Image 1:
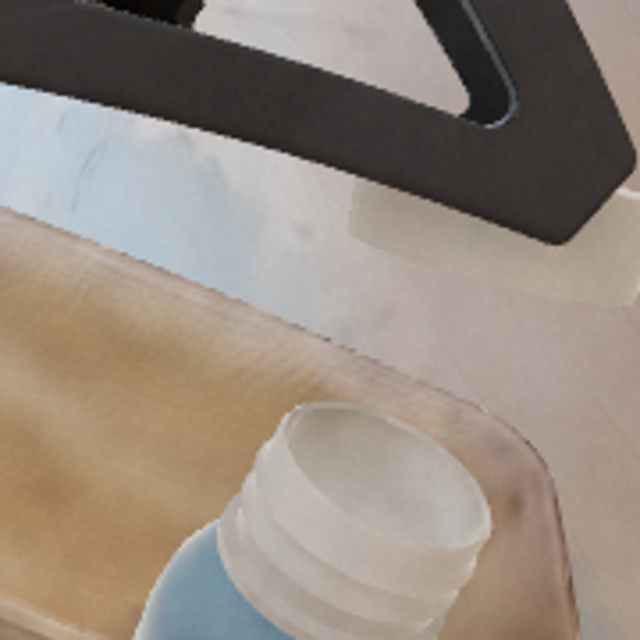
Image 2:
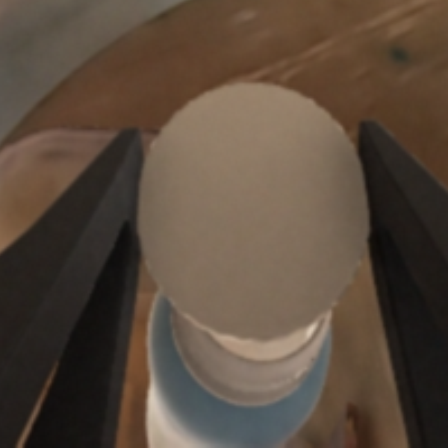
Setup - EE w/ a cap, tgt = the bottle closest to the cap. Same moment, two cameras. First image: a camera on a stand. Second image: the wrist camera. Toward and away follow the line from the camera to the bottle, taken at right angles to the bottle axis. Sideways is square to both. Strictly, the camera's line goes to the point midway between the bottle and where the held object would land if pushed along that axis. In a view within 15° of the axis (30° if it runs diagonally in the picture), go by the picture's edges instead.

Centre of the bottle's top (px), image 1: (390, 470)
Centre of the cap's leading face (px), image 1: (490, 259)
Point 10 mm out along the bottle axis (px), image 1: (421, 415)
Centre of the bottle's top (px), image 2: (258, 275)
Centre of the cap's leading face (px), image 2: (253, 211)
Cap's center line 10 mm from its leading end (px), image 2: (252, 199)
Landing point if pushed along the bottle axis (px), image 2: (234, 278)
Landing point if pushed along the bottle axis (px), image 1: (386, 448)
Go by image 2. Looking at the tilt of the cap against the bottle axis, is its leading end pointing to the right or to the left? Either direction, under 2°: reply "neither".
Right
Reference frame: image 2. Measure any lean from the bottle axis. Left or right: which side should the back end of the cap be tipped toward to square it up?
Right
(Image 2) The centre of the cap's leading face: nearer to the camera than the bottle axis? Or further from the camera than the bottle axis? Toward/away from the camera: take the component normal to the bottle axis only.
Nearer
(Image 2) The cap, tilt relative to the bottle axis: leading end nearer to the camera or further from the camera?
Further
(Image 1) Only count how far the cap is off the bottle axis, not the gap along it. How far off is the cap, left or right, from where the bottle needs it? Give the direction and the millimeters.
2.0 mm left
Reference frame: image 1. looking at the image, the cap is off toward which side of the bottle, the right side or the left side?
the left side
